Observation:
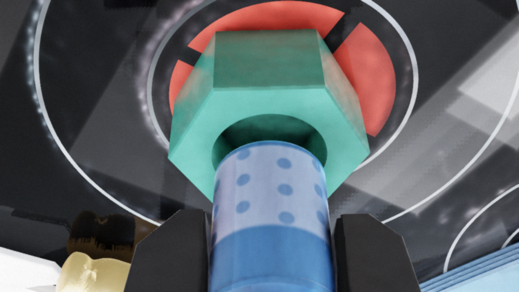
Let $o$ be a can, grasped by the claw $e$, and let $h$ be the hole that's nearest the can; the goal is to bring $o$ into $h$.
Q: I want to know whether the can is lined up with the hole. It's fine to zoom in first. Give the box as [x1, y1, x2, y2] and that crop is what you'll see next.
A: [160, 32, 420, 292]
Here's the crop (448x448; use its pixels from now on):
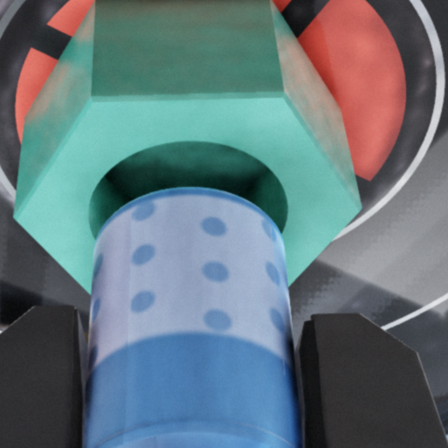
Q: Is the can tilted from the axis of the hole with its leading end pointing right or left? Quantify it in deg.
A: 1° right
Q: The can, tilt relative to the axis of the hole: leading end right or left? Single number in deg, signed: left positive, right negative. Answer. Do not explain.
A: -1
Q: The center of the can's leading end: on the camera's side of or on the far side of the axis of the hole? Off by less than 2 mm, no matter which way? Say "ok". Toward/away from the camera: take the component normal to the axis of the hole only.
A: ok
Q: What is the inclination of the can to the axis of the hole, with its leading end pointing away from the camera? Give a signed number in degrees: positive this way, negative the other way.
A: -3
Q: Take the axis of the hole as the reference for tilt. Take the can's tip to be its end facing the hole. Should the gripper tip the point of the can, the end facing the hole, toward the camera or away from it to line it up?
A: Away from it
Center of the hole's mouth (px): (188,216)
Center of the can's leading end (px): (188,248)
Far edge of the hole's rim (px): (191,282)
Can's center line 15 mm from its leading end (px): (190,357)
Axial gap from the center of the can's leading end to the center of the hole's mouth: 5 mm
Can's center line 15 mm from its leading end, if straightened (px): (194,352)
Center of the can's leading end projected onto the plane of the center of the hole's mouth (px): (187,217)
